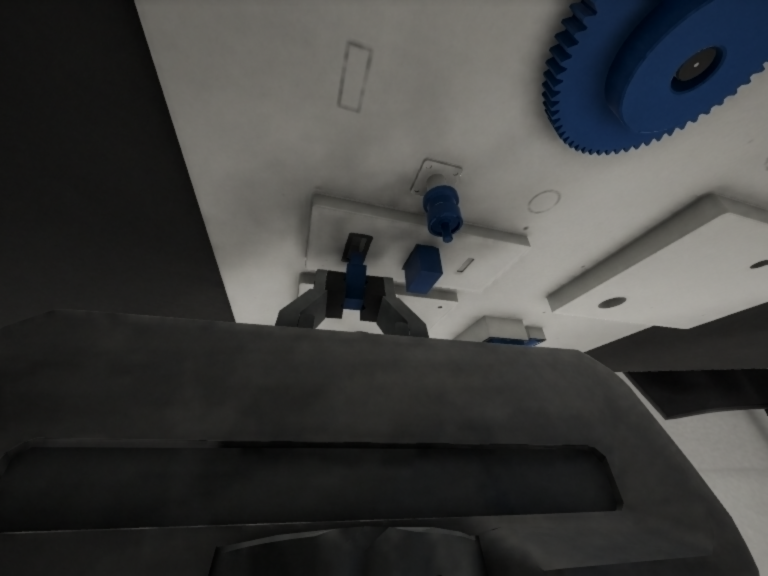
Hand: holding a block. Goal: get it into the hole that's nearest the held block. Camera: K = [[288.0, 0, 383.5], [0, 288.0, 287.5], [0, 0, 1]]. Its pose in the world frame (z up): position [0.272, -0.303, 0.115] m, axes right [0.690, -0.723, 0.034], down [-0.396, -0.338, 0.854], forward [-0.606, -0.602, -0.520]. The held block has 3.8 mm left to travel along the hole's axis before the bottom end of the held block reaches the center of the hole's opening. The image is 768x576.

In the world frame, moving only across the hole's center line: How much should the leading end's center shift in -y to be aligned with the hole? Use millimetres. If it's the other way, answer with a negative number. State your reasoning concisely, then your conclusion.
Move right ≈ 0.5 mm, along [0.62, -0.79, 0.00]
Move away from the camera ≈ -7.1 mm, along [-0.79, -0.62, 0.00]
y: 0.5 × -0.79 + -7.1 × -0.62 = 4.0 mm
Final answer: -4.0

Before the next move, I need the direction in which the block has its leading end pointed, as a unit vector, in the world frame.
[-0.05, -0.07, -1.00]

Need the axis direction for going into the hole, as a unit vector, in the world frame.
[0.00, 0.00, -1.00]

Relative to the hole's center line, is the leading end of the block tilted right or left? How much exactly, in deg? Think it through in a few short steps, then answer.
Leading end at (355, 263)
20 mm back along its center line: (353, 293)
If it were straight, that would be at (354, 295)
The difference has a component of 0.8 px left
At about 2.0 px/mm, that's 0.8 / 2.0 = 0.4 mm
Its rear end leans asin(0.4 / 20) = 1° that way, so its leading end points right
Final answer: Right, 1 degree

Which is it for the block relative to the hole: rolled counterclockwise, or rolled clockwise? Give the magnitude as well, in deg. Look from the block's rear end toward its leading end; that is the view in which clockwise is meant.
Counterclockwise, 5 degrees

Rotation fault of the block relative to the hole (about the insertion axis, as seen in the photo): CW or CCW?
CCW

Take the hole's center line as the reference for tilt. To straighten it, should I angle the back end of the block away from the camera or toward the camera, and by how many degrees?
Away from the camera, 5 degrees

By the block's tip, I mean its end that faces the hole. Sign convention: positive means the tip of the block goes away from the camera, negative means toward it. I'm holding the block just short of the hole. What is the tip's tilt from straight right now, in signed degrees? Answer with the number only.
5

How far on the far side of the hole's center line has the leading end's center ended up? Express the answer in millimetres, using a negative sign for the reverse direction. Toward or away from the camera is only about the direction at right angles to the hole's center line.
7.1
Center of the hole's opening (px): (356, 249)
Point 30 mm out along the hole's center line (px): (355, 299)
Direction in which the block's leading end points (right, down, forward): [-0.02, -0.81, 0.59]
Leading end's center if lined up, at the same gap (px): (356, 255)
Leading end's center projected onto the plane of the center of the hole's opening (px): (355, 257)
